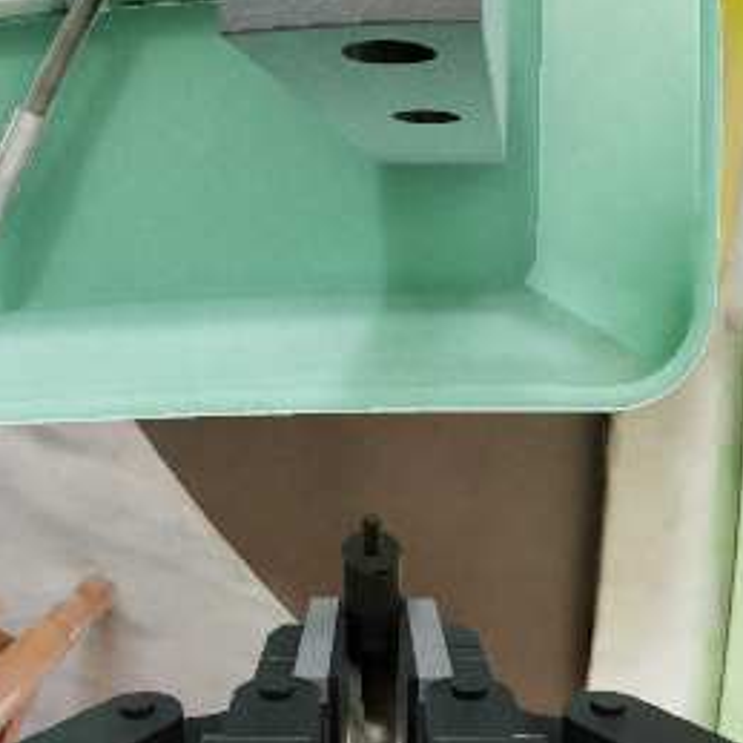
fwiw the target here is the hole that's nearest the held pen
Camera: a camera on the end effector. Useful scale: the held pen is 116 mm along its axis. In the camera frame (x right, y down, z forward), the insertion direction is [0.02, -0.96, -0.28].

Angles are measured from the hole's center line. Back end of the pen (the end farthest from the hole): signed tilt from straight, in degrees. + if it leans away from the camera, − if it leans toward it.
27°
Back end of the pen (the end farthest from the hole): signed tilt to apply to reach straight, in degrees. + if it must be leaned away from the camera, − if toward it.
-27°
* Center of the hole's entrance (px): (389, 52)
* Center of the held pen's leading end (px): (371, 515)
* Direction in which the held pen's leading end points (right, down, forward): [0.05, -0.73, -0.68]
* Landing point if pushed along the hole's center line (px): (377, 60)
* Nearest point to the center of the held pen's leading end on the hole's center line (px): (382, 523)
